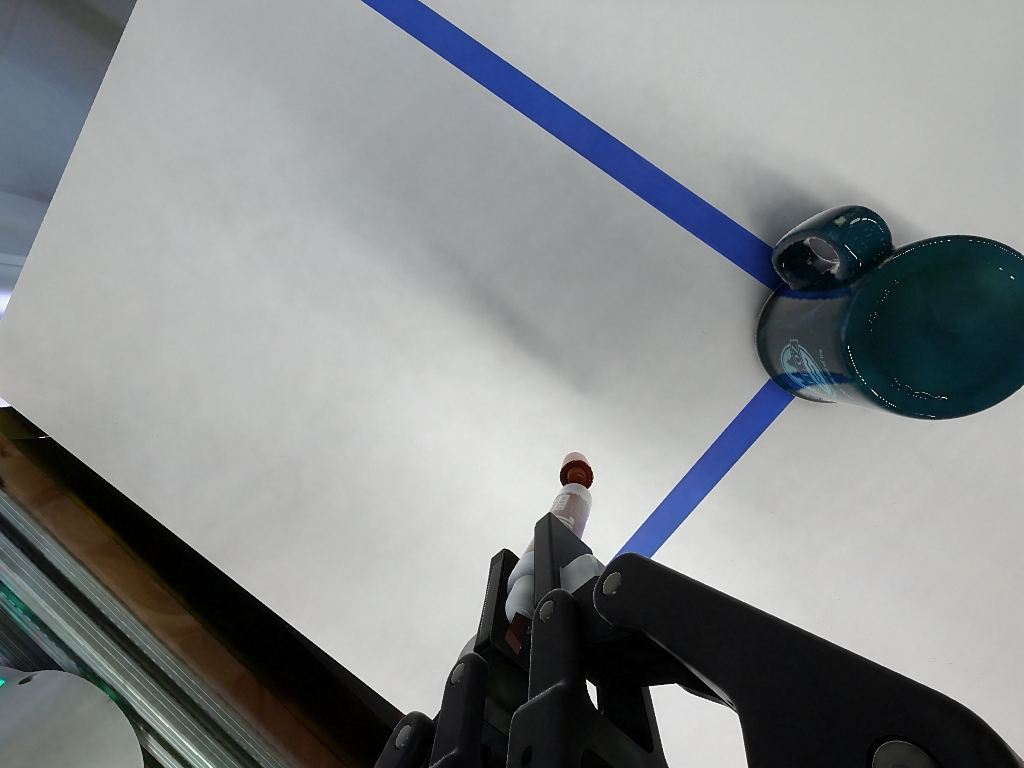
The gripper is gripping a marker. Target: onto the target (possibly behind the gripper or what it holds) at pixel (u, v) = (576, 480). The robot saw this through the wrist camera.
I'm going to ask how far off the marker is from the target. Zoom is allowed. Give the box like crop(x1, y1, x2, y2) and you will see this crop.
crop(530, 460, 630, 560)
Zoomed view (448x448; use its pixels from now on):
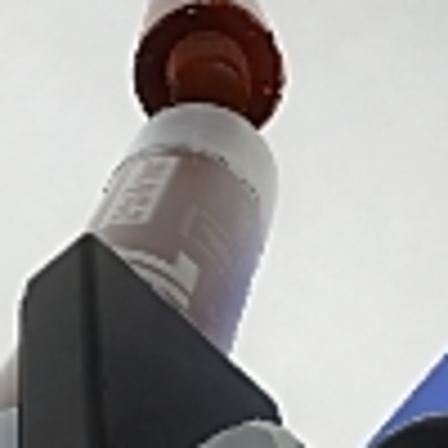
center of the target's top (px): [209, 92]
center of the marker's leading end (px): [202, 178]
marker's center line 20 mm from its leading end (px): [176, 237]
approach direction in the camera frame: [0.13, -0.11, 0.98]
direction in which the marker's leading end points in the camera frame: [0.29, -0.03, 0.96]
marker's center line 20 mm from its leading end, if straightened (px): [206, 255]
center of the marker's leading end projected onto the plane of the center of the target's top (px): [201, 161]
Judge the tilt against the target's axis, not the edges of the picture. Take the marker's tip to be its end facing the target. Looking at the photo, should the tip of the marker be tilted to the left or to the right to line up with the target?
To the left.
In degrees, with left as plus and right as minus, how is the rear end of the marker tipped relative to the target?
+9°
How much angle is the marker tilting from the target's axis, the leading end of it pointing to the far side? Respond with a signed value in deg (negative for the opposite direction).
+6
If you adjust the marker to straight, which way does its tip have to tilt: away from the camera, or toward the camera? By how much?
Toward the camera, 6 degrees
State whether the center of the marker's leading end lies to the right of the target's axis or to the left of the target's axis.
left
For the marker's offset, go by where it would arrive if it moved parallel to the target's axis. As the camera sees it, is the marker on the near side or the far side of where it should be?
the far side
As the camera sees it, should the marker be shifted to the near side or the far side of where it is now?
the near side
